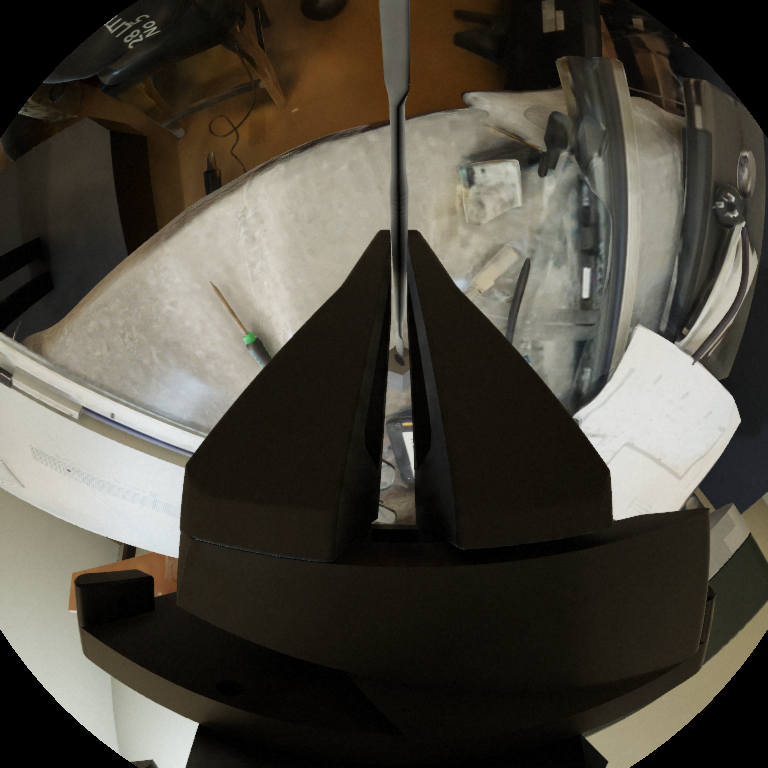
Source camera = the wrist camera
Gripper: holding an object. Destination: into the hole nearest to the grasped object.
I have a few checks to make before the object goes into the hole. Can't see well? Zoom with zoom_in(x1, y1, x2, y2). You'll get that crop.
zoom_in(360, 280, 460, 380)
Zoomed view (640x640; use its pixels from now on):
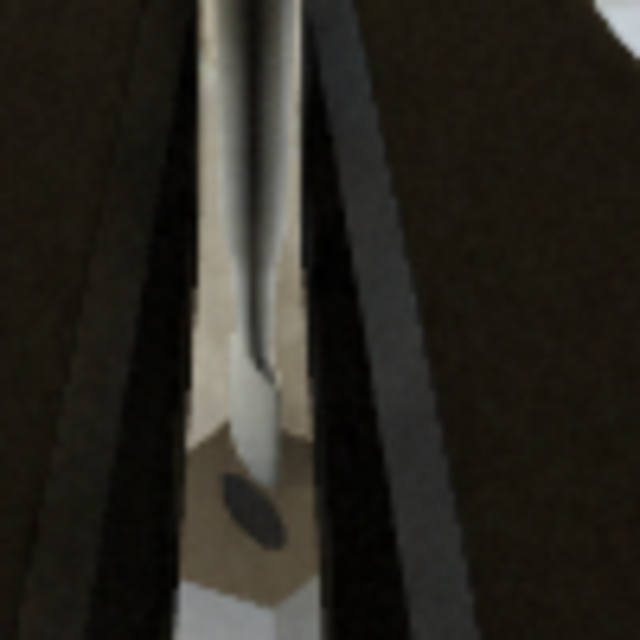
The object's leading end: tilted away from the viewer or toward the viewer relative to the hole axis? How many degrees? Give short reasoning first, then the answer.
If it were straight, the object would be seen about 21° from end-on
It's seen about 17° from end-on
Its rear end leans 21 - 17 = 4° toward the viewer, so its leading end points away from the viewer
Answer: 4° away
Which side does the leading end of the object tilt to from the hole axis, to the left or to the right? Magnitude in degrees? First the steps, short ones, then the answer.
Leading end at (254, 471)
50 mm back along its center line: (253, 249)
If it were straight, that would be at (250, 198)
The difference has a component of 2.2 px to the right
At about 15.36 px/mm, that's 2.2 / 15.36 = 0.1 mm
Its rear end leans asin(0.1 / 50) = 0° that way
Answer: 0°
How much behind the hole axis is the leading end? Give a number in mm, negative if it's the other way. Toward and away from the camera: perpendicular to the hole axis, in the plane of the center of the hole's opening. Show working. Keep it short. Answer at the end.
Leading end at (254, 471), hole at (252, 511)
Gap along the axis ≈ 0.2 mm
Pushed straight in, it lands at (254, 472)
Its miss has a component of 38.5 px away from the viewer
Scale that way ≈ 10.6 px/mm
Offset = 38.5 / 10.6 = 3.6 mm
Answer: 3.6
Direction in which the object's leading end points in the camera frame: [0.05, 0.20, 0.98]
